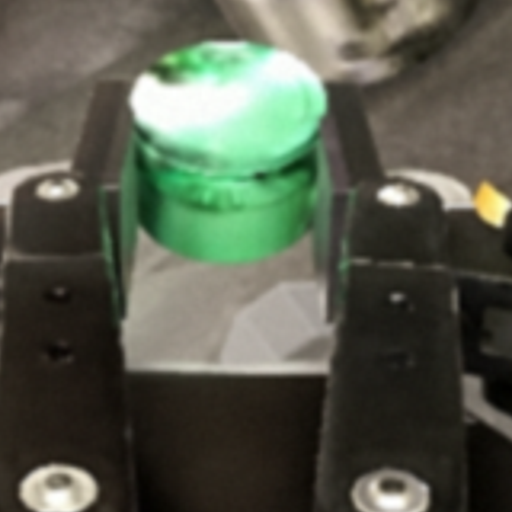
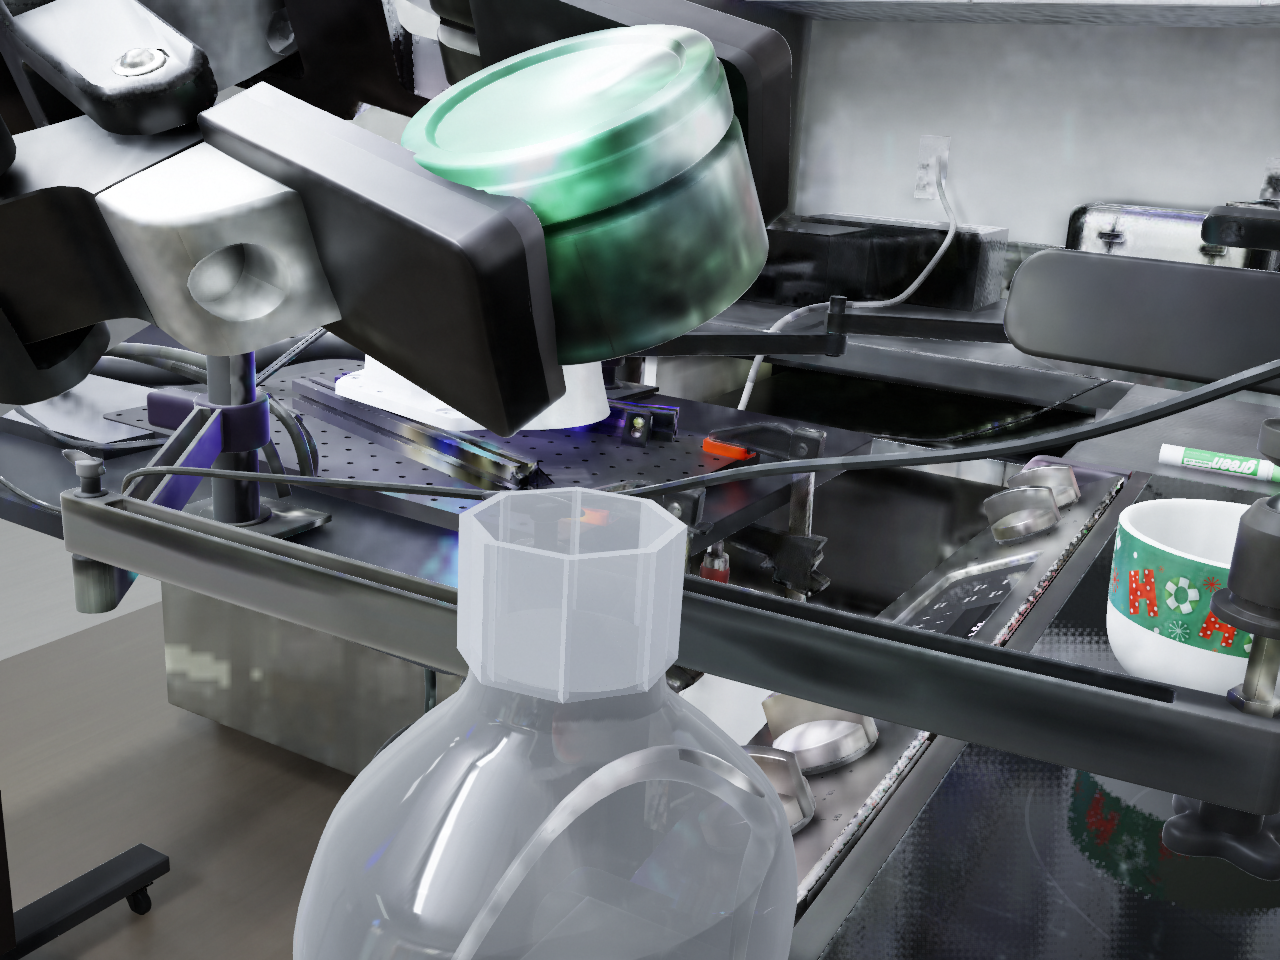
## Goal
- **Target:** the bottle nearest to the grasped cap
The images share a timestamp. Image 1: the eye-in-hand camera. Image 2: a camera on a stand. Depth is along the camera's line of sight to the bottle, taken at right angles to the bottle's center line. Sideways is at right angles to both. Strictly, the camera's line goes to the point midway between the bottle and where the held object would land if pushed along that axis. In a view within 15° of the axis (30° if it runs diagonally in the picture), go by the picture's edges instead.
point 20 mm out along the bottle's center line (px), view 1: x=231, y=268
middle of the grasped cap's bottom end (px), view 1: x=226, y=195
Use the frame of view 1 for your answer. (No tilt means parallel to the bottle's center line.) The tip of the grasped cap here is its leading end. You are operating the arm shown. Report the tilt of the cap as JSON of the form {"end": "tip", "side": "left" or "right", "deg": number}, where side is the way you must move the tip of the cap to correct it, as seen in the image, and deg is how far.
{"end": "tip", "side": "right", "deg": 25}
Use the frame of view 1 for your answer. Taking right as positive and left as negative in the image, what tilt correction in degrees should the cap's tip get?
25°
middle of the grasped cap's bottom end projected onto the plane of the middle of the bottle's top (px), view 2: x=604, y=545
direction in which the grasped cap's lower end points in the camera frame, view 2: [0.27, 0.77, 0.58]
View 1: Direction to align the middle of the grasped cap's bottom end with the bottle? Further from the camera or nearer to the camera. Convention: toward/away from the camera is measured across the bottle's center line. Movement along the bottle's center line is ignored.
nearer
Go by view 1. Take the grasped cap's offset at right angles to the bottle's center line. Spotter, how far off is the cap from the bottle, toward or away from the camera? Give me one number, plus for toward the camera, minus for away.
-6.1 mm
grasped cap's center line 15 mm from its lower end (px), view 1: x=226, y=123
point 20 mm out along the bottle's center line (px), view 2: x=580, y=342
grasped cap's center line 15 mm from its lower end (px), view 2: x=571, y=139
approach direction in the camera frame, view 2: [-0.05, 0.96, 0.29]
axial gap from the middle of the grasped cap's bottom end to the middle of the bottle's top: 27.8 mm
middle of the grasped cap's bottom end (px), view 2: x=617, y=280
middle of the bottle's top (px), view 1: x=284, y=337
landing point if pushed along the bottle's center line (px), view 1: x=298, y=295
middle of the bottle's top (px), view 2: x=573, y=519
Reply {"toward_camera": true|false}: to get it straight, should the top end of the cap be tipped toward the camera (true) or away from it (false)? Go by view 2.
{"toward_camera": false}
